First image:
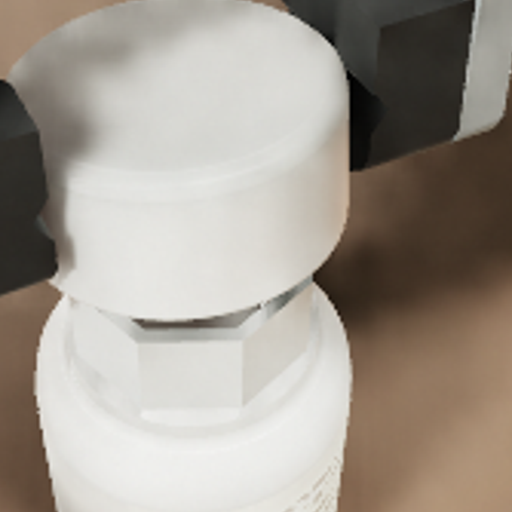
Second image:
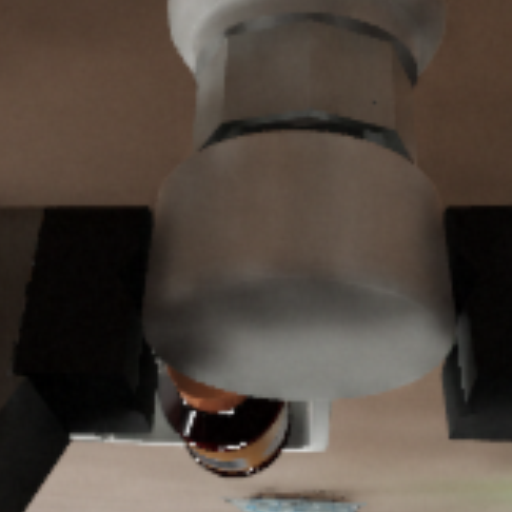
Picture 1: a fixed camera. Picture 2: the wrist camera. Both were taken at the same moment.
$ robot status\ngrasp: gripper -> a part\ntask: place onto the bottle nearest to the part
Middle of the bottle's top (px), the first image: (190, 244)
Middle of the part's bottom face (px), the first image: (185, 208)
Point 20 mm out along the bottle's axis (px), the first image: (185, 86)
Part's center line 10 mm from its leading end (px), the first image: (176, 118)
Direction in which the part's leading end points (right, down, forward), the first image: [0.05, 0.80, 0.60]
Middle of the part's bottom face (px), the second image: (297, 214)
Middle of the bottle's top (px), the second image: (303, 164)
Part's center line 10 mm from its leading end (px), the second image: (296, 303)
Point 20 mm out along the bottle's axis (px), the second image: (300, 354)
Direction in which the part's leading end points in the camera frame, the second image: [0.05, -0.74, 0.67]
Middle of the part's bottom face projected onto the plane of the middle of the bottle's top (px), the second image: (298, 165)
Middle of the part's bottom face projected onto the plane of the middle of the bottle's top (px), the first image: (186, 248)
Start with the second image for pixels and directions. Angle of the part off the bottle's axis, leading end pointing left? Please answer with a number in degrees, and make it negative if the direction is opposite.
+1
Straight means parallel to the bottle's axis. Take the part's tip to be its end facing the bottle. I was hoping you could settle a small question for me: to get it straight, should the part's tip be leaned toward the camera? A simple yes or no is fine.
Yes
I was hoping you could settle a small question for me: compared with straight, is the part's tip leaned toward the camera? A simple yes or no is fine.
No
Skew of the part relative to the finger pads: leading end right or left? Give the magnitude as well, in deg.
Right, 1°
